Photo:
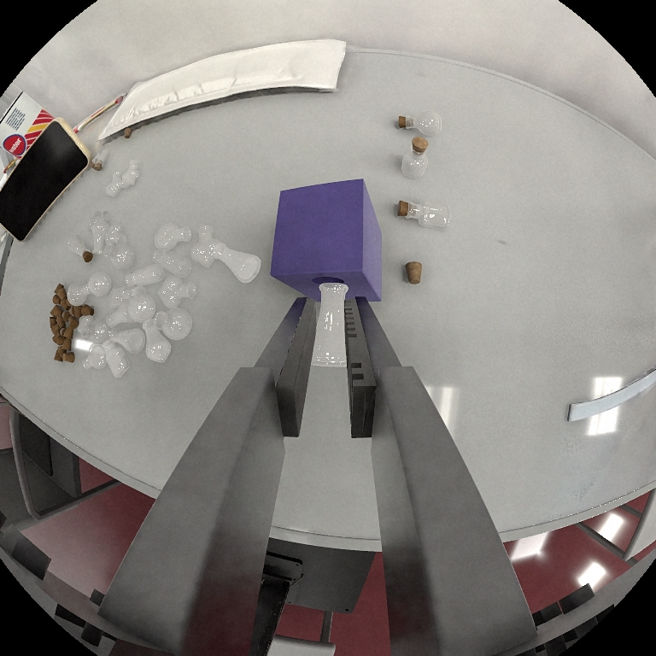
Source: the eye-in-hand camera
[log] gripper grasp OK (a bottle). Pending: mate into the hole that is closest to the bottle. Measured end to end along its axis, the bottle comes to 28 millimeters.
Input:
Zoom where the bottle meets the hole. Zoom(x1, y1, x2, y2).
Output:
zoom(270, 230, 430, 390)
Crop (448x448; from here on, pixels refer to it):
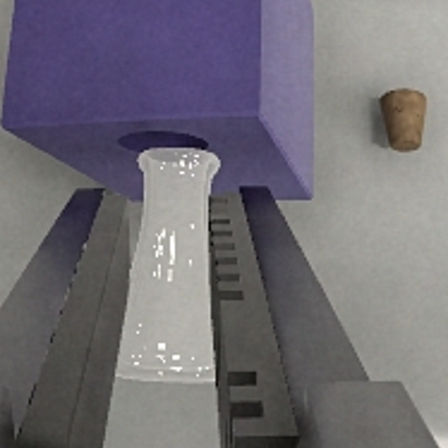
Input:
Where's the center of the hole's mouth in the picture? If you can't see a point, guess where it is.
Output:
(162, 143)
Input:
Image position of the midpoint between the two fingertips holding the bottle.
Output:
(172, 236)
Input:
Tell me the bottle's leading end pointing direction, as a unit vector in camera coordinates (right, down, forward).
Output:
[0.05, -0.99, 0.10]
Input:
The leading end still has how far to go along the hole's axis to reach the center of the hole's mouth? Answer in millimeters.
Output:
2.5 mm
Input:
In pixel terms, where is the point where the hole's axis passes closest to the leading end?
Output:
(161, 162)
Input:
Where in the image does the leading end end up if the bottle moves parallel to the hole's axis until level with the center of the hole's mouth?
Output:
(180, 136)
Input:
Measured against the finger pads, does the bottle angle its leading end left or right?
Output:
right
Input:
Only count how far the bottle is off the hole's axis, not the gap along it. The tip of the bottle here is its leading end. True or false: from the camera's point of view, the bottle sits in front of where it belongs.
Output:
True
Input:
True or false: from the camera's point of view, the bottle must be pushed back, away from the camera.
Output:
True
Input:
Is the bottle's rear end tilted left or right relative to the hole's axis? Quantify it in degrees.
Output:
0 deg
